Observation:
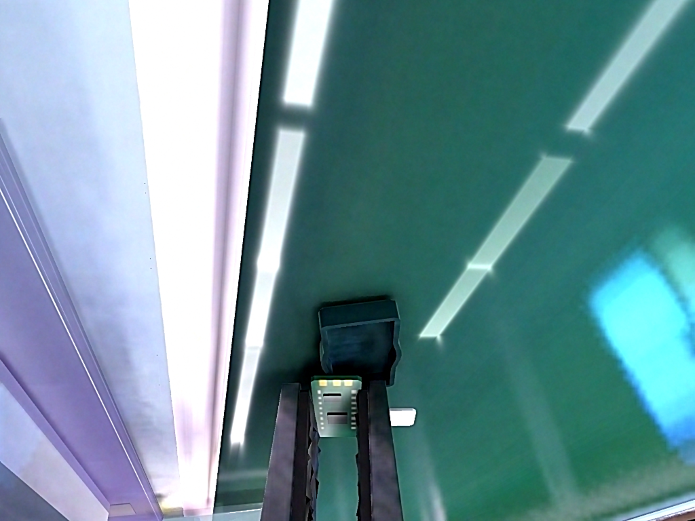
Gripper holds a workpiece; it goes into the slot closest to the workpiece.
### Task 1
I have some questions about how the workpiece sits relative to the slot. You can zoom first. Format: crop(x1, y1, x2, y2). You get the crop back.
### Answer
crop(250, 270, 470, 490)
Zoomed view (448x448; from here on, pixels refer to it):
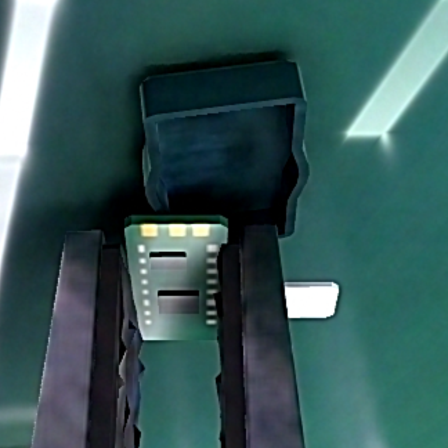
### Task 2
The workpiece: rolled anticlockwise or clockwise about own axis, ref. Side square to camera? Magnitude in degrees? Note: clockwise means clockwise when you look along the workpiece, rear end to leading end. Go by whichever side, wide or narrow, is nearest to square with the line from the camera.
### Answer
1 degree anticlockwise
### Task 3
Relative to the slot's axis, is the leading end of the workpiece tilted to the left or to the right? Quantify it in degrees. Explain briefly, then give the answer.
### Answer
Leading end at (178, 277)
10 mm back along its center line: (177, 362)
If it were straight, that would be at (189, 365)
The difference has a component of 11.0 px to the left
At about 9.07 px/mm, that's 11.0 / 9.07 = 1.2 mm
Its rear end leans asin(1.2 / 10) = 7° that way, so its leading end points to the right
Answer: 7 degrees right
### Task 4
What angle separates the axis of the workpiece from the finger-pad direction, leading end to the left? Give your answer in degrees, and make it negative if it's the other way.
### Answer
0
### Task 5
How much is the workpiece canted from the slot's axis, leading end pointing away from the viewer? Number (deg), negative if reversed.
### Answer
7
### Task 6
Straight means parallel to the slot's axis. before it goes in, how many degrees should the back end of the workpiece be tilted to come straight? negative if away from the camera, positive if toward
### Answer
-7°
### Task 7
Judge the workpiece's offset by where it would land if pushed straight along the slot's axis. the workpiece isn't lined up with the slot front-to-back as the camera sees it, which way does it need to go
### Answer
forward, toward the camera
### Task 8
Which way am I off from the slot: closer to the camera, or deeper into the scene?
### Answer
Deeper into the scene.
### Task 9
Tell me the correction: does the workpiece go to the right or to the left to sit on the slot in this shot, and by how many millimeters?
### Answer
To the right, 6.8 millimeters
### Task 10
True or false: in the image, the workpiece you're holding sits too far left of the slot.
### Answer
True
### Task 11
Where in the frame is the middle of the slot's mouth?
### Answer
(227, 183)
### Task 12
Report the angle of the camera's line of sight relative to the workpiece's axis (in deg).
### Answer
63
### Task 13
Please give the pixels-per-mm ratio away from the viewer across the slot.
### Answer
4.1
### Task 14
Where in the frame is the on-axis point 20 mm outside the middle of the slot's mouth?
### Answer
(259, 382)
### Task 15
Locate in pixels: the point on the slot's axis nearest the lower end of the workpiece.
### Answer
(230, 205)
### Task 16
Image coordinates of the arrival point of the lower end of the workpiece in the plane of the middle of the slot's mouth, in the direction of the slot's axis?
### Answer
(175, 258)
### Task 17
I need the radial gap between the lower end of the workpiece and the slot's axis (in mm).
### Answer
19.5
